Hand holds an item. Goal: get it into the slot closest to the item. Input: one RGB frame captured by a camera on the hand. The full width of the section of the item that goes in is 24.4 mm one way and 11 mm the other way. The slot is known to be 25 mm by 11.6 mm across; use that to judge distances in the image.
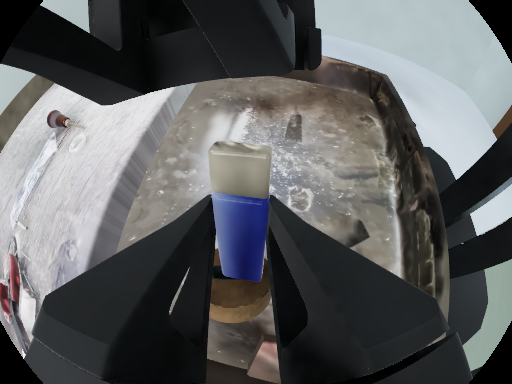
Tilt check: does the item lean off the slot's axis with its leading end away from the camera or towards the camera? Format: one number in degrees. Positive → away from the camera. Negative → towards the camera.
10.3
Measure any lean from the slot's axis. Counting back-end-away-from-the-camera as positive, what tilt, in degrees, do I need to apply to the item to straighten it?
10.3 degrees
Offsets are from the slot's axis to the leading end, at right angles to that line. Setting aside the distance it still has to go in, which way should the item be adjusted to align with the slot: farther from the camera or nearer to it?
Farther
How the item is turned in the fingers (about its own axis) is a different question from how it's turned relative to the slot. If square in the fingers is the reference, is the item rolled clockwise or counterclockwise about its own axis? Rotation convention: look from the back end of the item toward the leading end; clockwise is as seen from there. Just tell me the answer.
clockwise
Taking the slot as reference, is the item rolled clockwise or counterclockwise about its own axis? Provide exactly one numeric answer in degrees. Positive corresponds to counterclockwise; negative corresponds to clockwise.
-11.0
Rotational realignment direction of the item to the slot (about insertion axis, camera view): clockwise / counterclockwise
counterclockwise
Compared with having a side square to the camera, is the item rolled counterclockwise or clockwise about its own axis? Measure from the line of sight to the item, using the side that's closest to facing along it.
clockwise
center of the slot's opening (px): (230, 272)
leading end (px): (242, 273)
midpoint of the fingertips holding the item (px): (240, 206)
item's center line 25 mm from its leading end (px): (242, 247)
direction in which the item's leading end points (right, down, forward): [-0.05, 0.83, 0.55]
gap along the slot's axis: 0.59 cm
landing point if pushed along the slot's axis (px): (242, 279)
